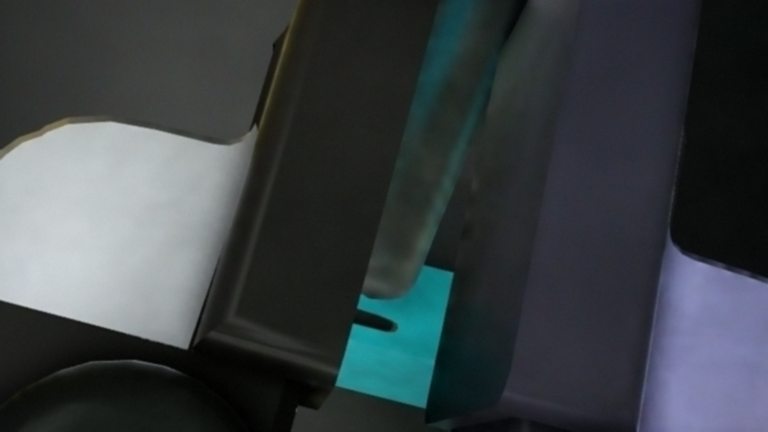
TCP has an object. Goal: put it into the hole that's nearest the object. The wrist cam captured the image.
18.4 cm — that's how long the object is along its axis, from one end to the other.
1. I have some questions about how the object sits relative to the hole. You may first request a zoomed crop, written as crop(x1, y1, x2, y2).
crop(200, 120, 490, 410)
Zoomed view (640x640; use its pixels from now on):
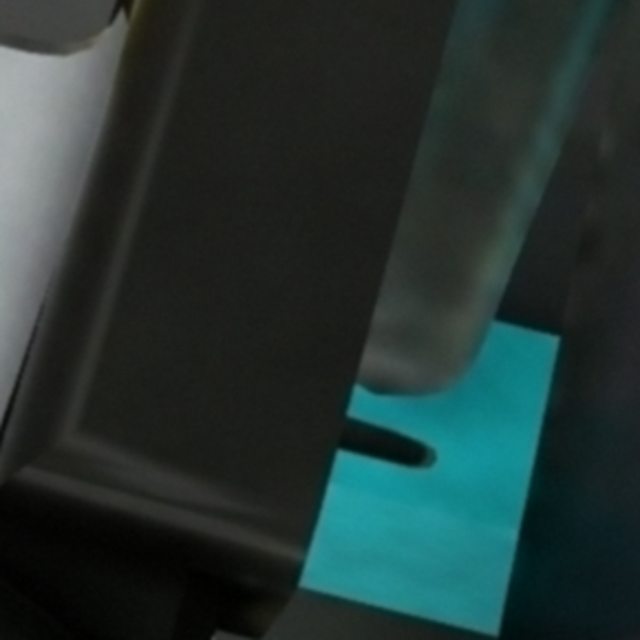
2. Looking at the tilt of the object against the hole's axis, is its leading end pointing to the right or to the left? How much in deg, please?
left, 1°
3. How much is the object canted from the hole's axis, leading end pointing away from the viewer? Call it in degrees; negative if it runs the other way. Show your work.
Leading end at (356,379)
50 mm back along its center line: (450,101)
If it were straight, that would be at (442,31)
The difference has a component of 64.3 px toward the viewer
At about 16.13 px/mm, that's 64.3 / 16.13 = 4.0 mm
Its rear end leans asin(4.0 / 50) = 5° that way, so its leading end points away from the viewer
Answer: 5
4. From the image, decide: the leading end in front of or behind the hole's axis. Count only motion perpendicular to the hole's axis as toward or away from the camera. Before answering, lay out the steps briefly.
Leading end at (356,379), hole at (338,431)
Gap along the axis ≈ 18.3 mm
Pushed straight in, it lands at (337,456)
Its miss has a component of 24.9 px toward the viewer
Scale that way ≈ 10.83 px/mm
Offset = 24.9 / 10.83 = 2.3 mm
Answer: in front
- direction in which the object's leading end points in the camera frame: [-0.12, 0.38, 0.92]
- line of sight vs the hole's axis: 20°
